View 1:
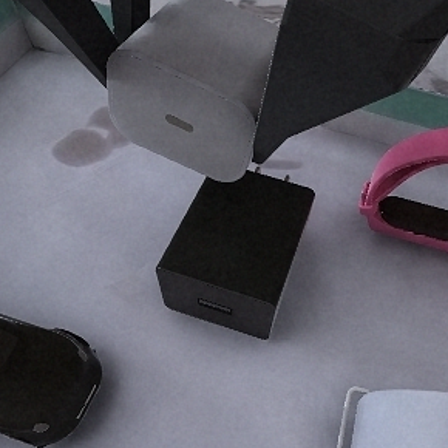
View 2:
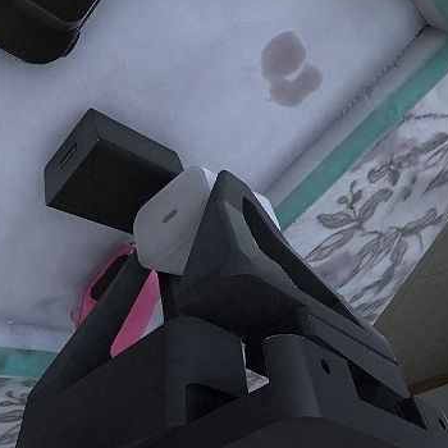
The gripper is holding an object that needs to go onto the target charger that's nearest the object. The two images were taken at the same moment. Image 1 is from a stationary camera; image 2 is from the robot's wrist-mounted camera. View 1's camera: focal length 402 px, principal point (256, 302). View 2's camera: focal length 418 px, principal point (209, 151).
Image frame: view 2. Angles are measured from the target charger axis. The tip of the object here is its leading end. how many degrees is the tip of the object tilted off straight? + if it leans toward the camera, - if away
+10°
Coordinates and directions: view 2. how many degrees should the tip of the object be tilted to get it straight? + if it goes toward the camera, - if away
-10°
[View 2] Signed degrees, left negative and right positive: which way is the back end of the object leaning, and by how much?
-6°
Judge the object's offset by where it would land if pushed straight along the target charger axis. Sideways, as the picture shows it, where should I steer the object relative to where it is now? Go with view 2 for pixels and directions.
Further left
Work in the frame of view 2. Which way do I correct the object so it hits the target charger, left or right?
left
